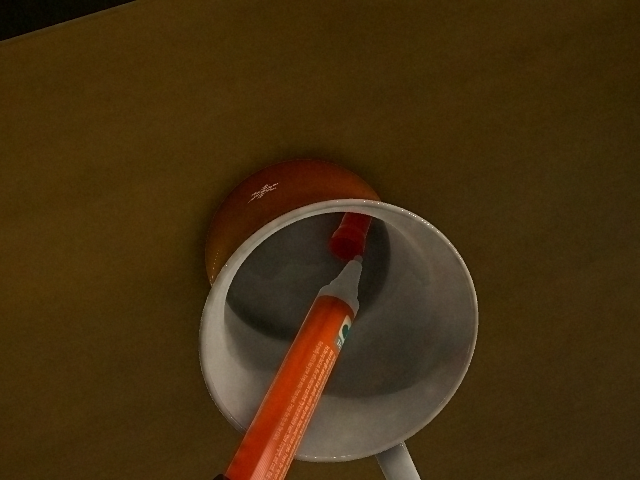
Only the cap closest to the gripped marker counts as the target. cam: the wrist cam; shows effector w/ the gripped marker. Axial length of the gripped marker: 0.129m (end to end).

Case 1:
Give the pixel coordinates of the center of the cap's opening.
(345, 248)

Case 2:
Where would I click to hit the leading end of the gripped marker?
(359, 257)

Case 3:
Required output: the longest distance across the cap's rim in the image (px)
30 px

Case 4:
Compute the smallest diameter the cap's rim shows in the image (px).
20 px

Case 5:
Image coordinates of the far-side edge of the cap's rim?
(342, 257)

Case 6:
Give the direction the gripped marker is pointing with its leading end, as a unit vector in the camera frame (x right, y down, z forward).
[0.37, -0.64, 0.67]

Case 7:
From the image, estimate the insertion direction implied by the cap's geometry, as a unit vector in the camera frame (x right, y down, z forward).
[0.31, -0.68, 0.66]

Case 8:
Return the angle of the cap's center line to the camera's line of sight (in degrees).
48°

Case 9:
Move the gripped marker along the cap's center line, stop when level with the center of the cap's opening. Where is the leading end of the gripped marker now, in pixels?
(361, 249)

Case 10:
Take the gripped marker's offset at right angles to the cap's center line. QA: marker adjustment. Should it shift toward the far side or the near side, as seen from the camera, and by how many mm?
Far side, 2.9 mm

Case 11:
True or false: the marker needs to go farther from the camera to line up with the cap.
True

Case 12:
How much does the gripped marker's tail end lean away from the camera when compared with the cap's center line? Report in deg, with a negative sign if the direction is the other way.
-1

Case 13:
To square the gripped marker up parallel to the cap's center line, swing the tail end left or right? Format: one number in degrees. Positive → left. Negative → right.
-4

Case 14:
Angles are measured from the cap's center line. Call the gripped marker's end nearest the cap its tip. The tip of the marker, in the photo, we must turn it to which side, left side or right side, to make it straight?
left

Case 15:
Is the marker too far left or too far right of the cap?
right
